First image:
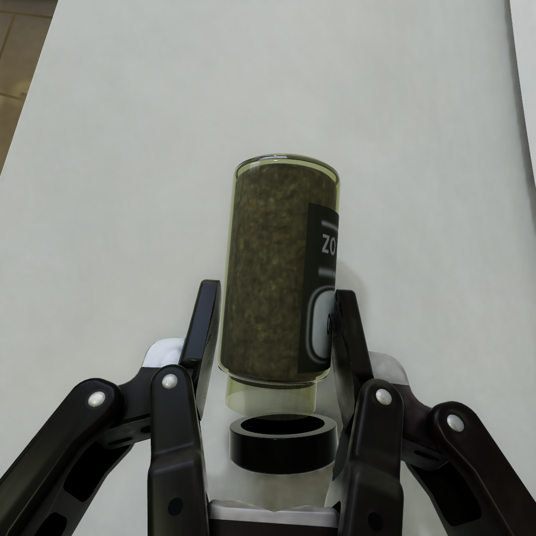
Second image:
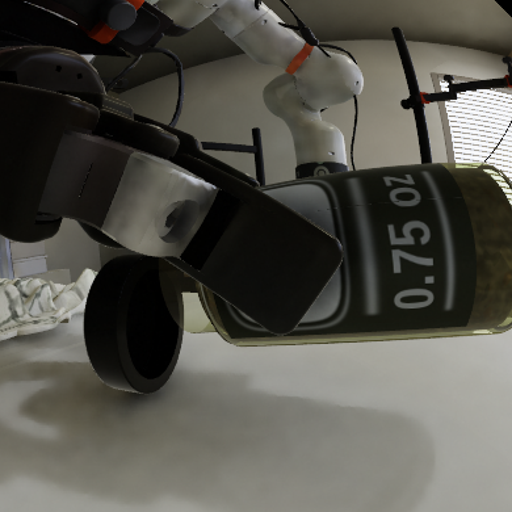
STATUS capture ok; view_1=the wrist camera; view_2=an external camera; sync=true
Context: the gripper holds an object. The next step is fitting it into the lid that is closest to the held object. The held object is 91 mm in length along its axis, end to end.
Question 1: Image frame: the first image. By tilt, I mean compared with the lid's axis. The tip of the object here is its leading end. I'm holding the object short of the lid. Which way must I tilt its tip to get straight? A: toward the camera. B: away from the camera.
A
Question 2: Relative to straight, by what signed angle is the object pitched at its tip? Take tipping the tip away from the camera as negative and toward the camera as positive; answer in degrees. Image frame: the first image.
-8°
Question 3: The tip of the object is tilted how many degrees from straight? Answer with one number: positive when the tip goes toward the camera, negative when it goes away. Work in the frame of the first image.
-8°
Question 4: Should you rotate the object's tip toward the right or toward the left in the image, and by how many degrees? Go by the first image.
Toward the right, 6°
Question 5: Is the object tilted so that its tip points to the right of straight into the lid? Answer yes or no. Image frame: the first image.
no
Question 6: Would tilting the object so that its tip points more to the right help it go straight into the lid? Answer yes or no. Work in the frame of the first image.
yes
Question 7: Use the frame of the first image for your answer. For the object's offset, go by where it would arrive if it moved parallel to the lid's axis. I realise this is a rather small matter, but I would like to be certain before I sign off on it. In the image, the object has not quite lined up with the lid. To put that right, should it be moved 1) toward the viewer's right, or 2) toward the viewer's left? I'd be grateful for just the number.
1
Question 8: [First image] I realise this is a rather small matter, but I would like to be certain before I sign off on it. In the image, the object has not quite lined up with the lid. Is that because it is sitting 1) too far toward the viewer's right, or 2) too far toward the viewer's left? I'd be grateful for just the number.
2
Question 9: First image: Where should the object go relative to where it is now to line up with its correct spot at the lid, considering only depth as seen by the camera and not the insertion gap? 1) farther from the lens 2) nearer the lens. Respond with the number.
1
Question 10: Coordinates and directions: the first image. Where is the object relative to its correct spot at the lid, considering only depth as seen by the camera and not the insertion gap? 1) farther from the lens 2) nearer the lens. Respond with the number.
2
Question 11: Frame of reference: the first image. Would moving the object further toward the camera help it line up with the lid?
No
